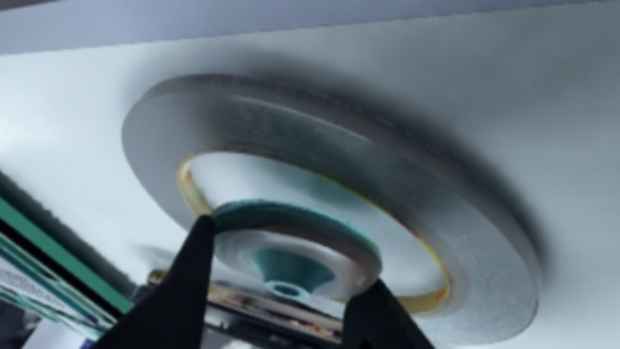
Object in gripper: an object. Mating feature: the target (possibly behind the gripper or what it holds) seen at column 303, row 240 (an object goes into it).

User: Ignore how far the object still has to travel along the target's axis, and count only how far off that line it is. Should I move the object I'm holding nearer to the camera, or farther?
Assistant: I should move it farther.
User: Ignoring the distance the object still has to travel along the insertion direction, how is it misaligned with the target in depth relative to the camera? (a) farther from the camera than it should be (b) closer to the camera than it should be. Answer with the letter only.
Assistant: b
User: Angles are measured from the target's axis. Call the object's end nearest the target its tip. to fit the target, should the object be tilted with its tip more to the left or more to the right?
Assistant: right
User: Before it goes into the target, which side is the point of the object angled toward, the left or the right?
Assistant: It's angled toward the left.
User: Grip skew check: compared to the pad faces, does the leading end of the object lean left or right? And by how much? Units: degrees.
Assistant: right, 1°
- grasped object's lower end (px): (295, 233)
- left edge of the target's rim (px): (179, 179)
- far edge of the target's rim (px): (285, 280)
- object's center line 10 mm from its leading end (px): (286, 274)
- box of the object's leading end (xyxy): [215, 193, 379, 267]
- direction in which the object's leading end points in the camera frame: [0.23, -0.75, 0.62]
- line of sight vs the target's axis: 69°
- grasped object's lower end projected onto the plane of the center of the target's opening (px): (304, 213)
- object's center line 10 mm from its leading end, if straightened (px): (279, 271)
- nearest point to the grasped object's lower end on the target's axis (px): (295, 260)
